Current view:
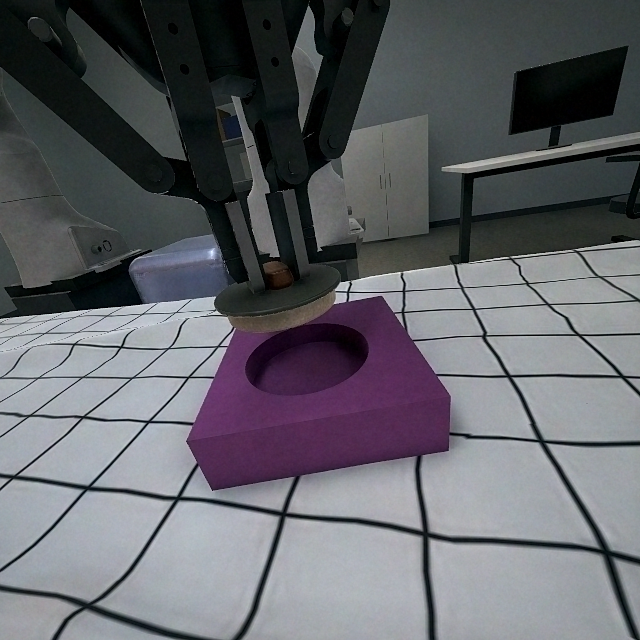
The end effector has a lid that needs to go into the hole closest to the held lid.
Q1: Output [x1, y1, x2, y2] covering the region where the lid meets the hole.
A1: [170, 220, 400, 450]
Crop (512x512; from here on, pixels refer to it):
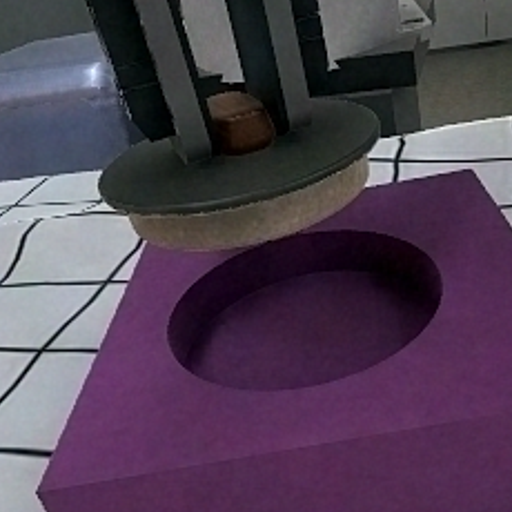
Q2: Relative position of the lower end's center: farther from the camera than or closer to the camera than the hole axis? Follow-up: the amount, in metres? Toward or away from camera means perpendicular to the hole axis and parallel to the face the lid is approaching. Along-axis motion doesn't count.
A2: 0.0108 m farther
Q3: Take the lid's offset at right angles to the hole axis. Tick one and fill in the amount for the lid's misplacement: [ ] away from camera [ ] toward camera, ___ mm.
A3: Away from camera, 10.8 mm
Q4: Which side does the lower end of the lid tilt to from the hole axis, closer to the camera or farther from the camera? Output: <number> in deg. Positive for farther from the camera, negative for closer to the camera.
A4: 0
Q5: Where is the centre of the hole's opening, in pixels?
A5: (303, 296)
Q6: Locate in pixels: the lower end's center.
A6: (252, 193)
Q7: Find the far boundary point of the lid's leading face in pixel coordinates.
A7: (245, 155)
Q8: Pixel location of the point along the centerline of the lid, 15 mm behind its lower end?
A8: (235, 129)
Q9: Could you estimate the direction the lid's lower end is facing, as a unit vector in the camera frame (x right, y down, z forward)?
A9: [0.18, 0.88, 0.43]
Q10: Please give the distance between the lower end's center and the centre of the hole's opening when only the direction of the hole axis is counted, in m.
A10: 0.0224
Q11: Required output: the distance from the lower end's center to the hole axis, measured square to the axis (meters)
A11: 0.0123
